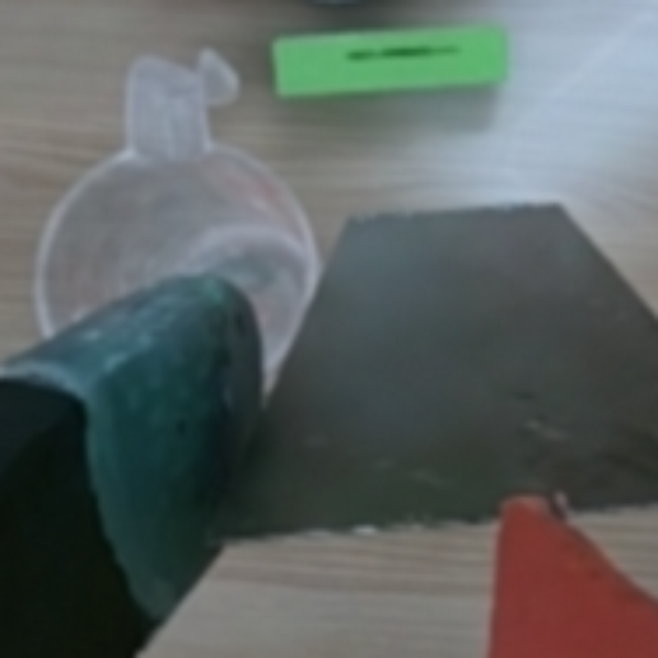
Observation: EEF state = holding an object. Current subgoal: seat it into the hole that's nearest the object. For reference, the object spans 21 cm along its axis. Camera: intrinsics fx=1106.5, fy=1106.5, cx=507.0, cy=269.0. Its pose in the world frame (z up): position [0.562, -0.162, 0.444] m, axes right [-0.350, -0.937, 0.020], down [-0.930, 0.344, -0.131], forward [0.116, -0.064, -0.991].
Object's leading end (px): (453, 210)
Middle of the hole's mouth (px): (404, 52)
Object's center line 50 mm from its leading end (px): (469, 254)
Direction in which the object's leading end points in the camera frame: [-0.10, -0.19, 0.98]
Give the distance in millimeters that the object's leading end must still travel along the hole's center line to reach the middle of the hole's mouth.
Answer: Hard to tell when looking along the axis: about 196 to 241 mm. A side view would help.
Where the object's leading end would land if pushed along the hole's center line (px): (420, 90)
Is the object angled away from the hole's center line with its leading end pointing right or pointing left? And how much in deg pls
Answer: Right, 0.5°
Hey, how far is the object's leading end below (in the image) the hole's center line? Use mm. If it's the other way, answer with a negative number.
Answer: +14.8
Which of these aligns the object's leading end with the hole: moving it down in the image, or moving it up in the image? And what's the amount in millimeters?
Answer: Up, 14.8 mm
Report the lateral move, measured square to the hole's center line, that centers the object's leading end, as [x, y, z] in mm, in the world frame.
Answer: [14.6, 0.8, 6.3]
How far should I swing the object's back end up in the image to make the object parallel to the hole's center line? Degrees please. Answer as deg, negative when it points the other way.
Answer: -4.5
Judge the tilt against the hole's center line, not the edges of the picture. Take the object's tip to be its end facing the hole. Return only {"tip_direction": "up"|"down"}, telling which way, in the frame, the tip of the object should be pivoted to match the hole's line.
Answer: {"tip_direction": "up"}
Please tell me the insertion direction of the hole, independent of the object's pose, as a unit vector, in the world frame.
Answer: [0.40, -0.05, -0.92]
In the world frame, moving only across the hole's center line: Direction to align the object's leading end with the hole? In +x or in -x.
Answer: +x
